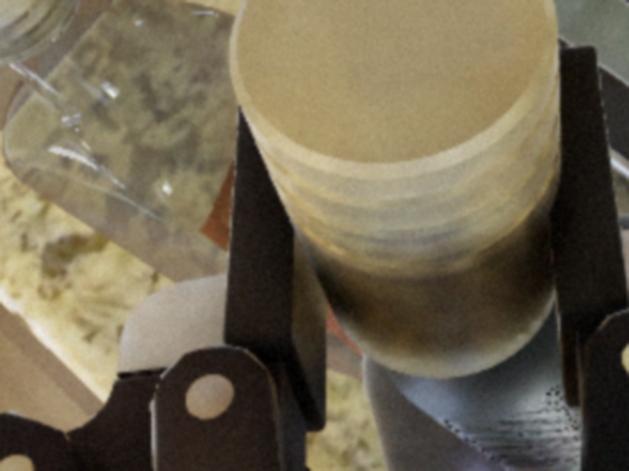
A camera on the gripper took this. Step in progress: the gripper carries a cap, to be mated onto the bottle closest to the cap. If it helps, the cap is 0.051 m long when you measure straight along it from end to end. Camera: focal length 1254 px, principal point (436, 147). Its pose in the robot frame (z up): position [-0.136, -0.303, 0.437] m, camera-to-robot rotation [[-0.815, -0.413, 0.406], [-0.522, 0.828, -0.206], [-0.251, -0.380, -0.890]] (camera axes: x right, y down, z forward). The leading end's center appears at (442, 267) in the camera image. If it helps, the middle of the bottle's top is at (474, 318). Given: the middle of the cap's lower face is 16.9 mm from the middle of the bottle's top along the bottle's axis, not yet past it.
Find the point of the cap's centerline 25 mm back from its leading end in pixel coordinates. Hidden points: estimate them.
(421, 169)

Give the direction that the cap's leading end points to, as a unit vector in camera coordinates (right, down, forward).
[0.10, 0.52, 0.85]

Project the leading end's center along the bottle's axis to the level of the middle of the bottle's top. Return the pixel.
(472, 302)

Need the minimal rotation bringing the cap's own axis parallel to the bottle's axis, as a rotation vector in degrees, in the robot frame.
[-11, 3, 0]

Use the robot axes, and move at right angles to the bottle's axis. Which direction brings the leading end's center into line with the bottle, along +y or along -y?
+y

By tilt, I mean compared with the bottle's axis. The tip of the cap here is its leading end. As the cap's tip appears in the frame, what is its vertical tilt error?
Tip tilted down

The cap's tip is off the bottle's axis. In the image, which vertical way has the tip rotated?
Down

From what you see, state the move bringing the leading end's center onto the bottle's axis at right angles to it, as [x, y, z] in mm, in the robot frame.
[-1.4, 1.7, 0.0]

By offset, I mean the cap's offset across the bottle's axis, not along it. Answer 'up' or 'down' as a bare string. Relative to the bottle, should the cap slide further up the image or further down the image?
down

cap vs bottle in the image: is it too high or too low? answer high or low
high

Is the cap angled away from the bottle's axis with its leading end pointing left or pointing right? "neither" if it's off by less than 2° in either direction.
Left

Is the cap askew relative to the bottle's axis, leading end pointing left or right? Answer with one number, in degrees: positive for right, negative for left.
-9
